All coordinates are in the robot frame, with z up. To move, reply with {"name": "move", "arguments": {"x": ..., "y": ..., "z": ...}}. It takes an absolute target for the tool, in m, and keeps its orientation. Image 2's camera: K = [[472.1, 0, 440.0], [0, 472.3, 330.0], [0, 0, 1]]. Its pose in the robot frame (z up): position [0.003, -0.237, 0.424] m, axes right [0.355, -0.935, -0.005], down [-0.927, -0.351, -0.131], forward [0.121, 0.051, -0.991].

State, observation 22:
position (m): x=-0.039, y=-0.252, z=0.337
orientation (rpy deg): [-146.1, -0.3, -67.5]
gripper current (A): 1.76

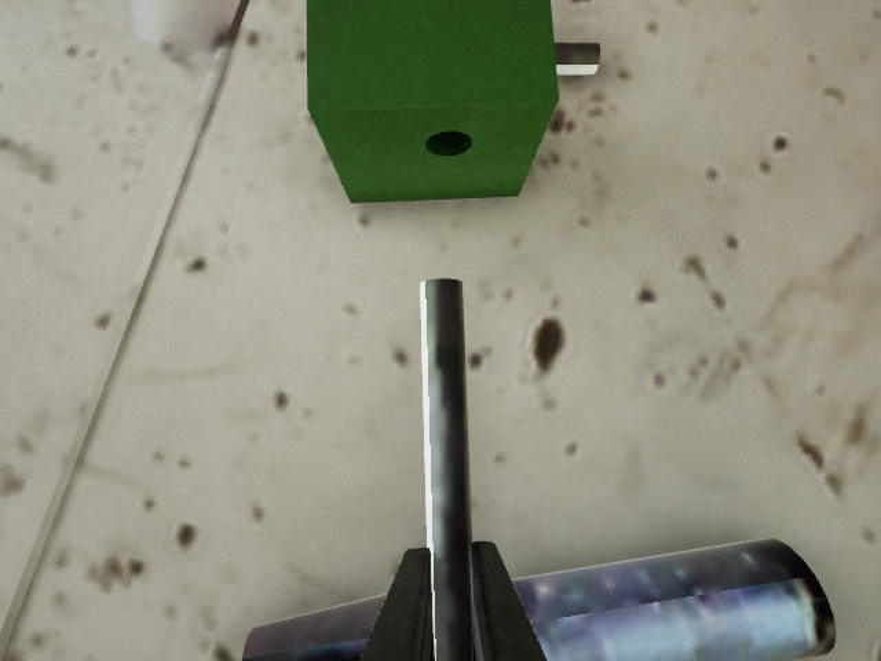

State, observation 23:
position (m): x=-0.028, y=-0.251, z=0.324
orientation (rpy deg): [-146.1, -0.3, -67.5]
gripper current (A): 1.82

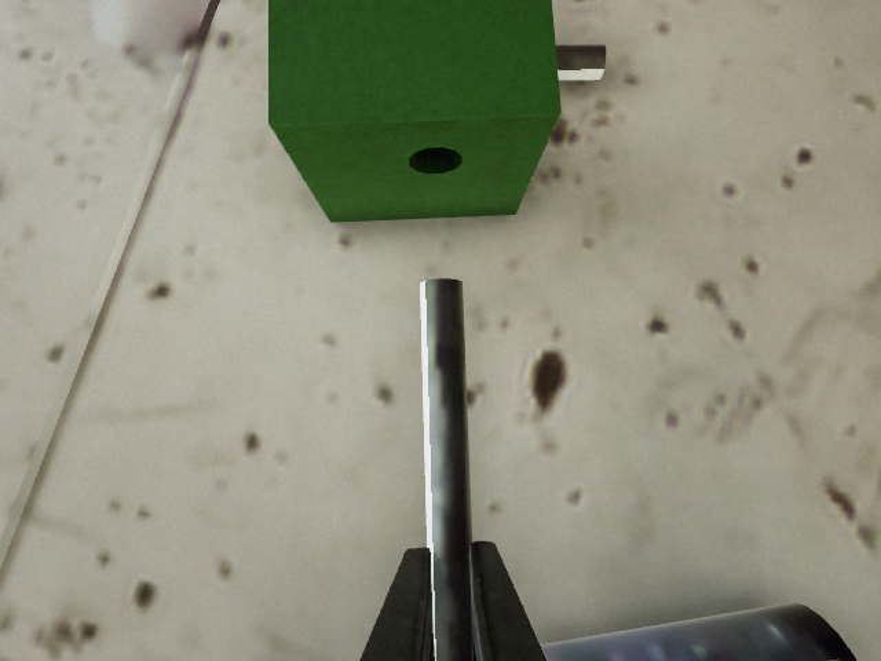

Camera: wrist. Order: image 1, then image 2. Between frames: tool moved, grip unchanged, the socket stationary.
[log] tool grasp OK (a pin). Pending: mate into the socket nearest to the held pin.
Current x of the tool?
-0.028 m

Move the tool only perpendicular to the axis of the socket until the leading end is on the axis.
{"name": "move", "arguments": {"x": -0.028, "y": -0.251, "z": 0.325}}
